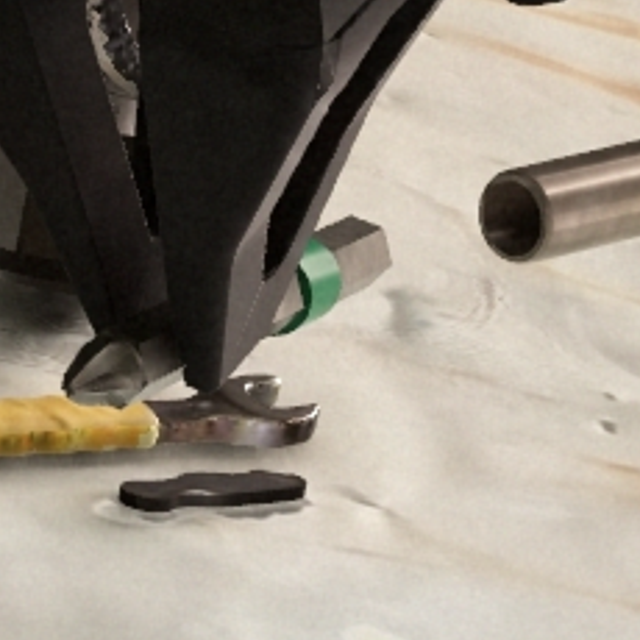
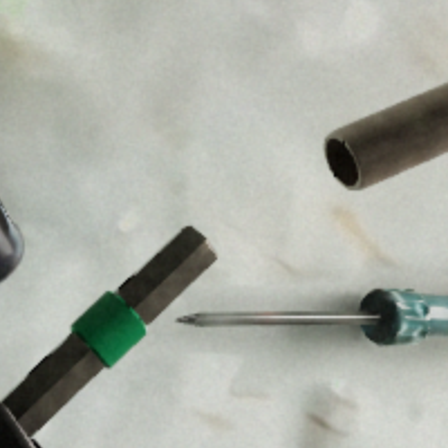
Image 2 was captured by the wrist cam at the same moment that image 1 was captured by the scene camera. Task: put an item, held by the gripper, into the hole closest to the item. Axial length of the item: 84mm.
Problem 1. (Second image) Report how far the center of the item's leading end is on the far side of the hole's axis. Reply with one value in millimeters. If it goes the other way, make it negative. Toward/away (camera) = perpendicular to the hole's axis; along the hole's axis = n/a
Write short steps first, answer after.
The second image: leading end at (202, 240), hole at (341, 162)
The first image: leading end at (361, 250), hole at (512, 218)
Let g be the gap along the axis, d the offset away from the second image's camera, and s the offset downward in the second image
s ≈ 3.0 mm
In the second image it looks 27.8 mm out along the axis: 0.89 g + 0.45 d = 27.8
In the first image it looks -0.6 mm across the axis (down is positive): 1.0 d + 0.07 s = -0.6
Solving: g = 31.6 mm, d = -0.8 mm
Answer: -0.8
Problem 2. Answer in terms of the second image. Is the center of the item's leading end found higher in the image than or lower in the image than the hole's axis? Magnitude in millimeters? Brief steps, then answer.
Leading end at (202, 240), hole at (341, 162)
Gap along the axis ≈ 31.5 mm
Pushed straight in, it lands at (350, 176)
Its miss has a component of 16.1 px down in the image
Scale that way ≈ 5.41 px/mm
Offset = 16.1 / 5.41 = 3.0 mm
Answer: Lower, 3.0 mm
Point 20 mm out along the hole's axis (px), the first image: (407, 243)
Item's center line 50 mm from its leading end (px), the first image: (195, 329)
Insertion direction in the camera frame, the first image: [0.66, -0.17, 0.73]
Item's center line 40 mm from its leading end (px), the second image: (40, 394)
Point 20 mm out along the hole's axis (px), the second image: (249, 202)
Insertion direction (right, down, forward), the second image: [0.92, -0.36, 0.17]
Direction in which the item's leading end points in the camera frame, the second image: [0.74, -0.66, 0.15]
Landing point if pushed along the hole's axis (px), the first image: (528, 210)
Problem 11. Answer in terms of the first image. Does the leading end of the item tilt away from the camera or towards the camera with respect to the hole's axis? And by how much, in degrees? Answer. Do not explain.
Away, 19°
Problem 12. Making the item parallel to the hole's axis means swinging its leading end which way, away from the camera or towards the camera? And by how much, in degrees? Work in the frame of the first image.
Towards, 19°
